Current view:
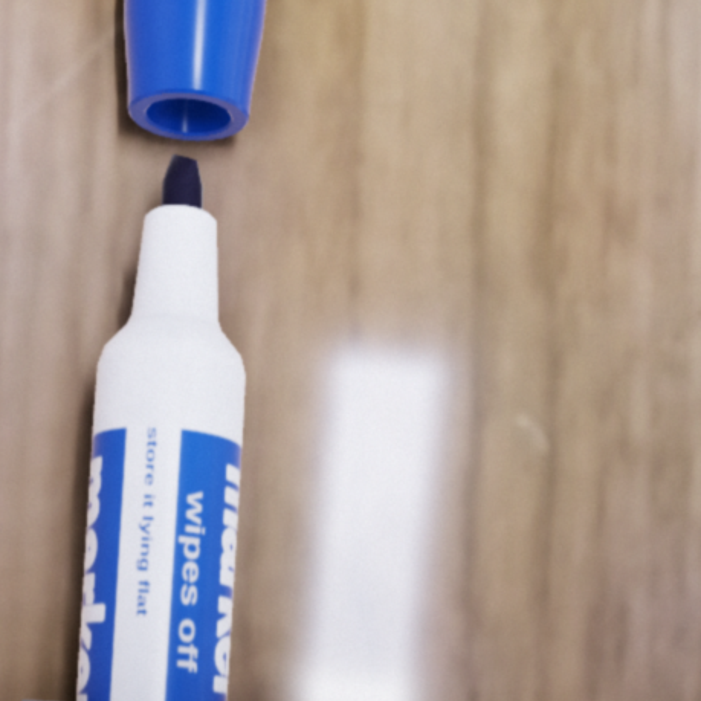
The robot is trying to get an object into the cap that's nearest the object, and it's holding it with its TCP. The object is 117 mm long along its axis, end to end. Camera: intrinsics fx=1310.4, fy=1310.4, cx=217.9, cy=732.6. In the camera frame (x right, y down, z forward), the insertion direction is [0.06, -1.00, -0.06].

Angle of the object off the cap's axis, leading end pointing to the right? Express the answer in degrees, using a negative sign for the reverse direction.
0
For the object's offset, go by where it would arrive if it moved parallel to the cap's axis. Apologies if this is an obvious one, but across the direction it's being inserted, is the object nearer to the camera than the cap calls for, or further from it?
nearer
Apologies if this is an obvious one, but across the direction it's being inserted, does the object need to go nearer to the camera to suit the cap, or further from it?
further
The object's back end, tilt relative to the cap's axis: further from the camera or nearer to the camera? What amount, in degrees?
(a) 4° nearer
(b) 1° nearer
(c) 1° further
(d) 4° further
a
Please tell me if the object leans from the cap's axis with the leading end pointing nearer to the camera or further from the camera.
Further
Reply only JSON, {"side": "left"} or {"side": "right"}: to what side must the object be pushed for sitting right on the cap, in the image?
{"side": "right"}
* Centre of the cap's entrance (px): (188, 117)
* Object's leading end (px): (180, 149)
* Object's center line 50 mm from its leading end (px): (155, 558)
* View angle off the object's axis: 66°
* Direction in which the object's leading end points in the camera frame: [0.06, -1.00, 0.01]
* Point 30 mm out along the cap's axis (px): (174, 358)
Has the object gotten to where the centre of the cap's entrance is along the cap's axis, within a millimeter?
No
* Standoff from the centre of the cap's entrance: 6.2 mm
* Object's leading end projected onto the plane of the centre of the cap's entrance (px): (183, 97)
